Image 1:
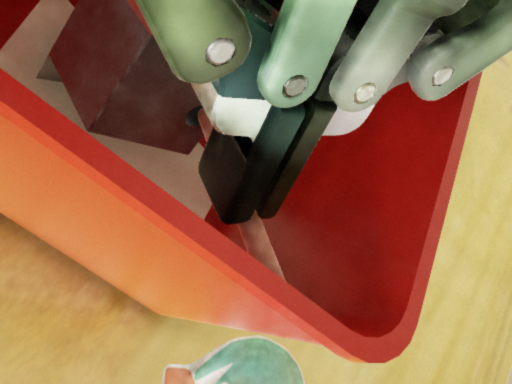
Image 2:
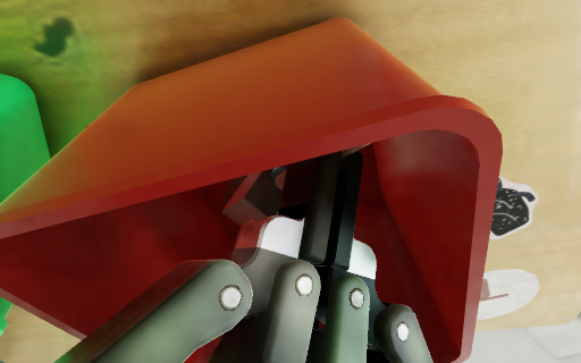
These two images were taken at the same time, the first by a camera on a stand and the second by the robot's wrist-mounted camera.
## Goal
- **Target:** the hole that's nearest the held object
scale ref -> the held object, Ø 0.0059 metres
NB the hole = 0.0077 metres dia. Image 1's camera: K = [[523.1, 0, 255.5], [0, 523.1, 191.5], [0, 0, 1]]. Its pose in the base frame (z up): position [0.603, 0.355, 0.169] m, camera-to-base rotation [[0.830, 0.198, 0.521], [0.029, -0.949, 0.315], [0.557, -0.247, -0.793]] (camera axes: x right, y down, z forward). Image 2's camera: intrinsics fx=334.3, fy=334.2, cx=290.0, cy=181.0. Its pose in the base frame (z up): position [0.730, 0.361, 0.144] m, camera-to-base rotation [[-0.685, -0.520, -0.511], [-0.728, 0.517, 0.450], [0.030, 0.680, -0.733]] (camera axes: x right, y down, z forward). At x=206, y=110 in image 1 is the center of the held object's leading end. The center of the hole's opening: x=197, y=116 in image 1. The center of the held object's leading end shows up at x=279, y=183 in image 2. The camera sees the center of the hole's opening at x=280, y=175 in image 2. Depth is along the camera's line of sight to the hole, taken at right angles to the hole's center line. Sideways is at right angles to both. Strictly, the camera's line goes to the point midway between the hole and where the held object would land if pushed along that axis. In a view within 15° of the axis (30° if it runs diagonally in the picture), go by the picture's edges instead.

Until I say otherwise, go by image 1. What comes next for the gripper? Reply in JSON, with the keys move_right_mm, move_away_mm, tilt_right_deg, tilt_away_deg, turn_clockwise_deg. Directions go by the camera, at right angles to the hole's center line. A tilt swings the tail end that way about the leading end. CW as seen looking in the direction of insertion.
{"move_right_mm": -3.0, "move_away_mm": 2.7, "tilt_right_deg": 11, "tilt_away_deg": -1, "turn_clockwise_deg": 0}
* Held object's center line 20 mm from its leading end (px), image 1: x=226, y=164
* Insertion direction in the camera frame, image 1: [-0.49, -0.71, 0.51]
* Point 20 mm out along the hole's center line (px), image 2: x=302, y=162
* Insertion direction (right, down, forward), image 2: [-0.42, 0.23, 0.88]
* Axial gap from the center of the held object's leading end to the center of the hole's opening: 2.2 mm
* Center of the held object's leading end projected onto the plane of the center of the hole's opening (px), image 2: x=277, y=184
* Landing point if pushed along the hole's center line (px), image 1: x=202, y=105
